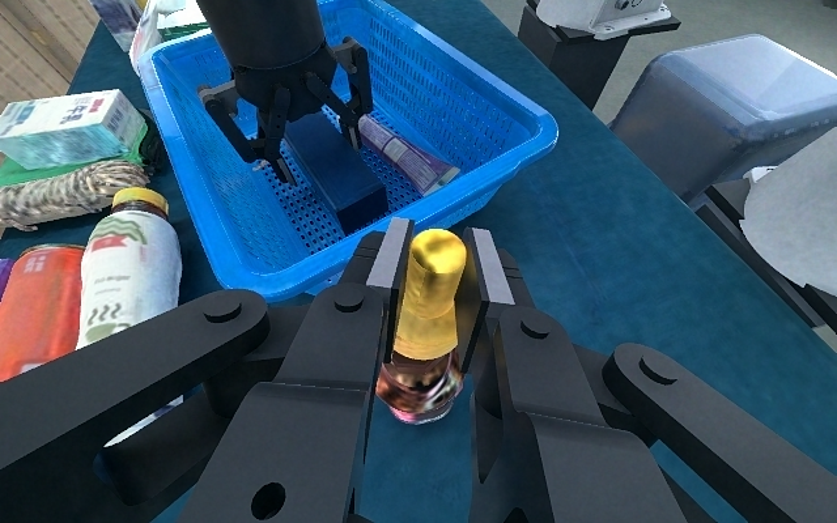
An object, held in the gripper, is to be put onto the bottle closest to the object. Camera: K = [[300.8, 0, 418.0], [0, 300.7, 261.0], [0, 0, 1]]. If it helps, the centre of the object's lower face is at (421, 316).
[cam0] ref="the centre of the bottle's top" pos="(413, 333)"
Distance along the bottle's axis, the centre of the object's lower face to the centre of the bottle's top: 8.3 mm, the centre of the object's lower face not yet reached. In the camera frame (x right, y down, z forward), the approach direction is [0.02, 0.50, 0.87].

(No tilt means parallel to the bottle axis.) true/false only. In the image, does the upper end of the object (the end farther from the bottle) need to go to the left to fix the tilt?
true
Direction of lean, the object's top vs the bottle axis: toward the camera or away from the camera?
Away
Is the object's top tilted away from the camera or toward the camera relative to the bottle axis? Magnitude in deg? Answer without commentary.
Away, 3.5°
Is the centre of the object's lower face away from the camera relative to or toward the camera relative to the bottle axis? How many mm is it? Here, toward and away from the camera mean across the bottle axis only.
Away, 4.2 mm
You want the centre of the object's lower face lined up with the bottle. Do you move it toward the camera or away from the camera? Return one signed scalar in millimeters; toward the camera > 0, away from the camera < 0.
+4.2
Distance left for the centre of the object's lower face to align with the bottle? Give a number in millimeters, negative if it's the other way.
+3.9
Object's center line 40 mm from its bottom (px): (436, 260)
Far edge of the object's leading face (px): (418, 278)
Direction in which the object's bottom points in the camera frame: [-0.10, 0.55, 0.83]
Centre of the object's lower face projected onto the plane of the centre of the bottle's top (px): (421, 322)
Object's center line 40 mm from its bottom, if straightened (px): (420, 268)
